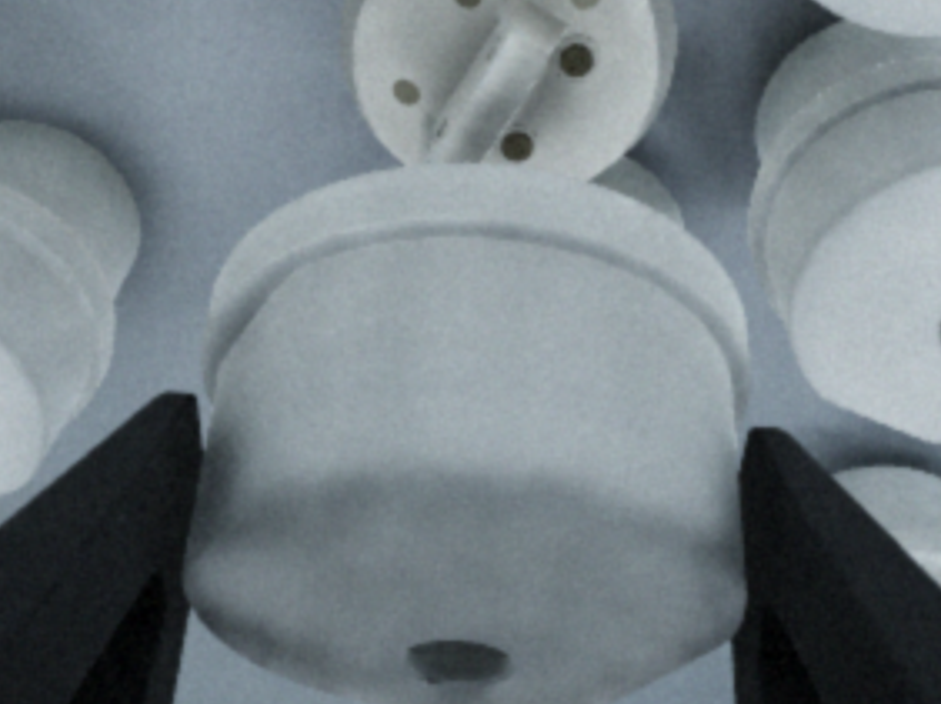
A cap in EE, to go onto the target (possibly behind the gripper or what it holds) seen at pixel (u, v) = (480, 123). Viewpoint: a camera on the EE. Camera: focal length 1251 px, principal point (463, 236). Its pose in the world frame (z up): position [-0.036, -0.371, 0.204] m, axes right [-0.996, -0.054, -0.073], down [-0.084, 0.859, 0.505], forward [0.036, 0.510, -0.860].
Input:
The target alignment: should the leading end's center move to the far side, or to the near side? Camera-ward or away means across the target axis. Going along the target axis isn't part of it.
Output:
near side
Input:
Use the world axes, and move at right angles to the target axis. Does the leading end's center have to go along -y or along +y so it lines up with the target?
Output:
-y
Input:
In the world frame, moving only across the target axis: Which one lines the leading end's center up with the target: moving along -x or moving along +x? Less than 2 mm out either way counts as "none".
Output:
+x
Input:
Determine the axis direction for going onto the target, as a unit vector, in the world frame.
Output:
[0.00, 0.00, -1.00]
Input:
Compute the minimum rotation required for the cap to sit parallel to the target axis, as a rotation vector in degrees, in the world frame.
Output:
[18, 2, 0]
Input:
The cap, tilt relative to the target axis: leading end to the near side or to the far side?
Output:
near side
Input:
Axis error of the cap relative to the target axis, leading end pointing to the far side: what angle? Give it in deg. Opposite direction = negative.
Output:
-18
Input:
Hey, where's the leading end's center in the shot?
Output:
(476, 346)
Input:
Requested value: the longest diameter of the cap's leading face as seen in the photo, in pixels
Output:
533
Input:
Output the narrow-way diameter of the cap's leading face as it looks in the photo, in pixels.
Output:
320
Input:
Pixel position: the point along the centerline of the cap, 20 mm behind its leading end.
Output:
(465, 536)
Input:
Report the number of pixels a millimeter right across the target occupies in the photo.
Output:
7.9
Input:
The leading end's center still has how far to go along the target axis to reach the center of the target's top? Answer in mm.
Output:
45.3 mm
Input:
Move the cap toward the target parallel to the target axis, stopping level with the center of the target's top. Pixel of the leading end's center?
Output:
(499, 138)
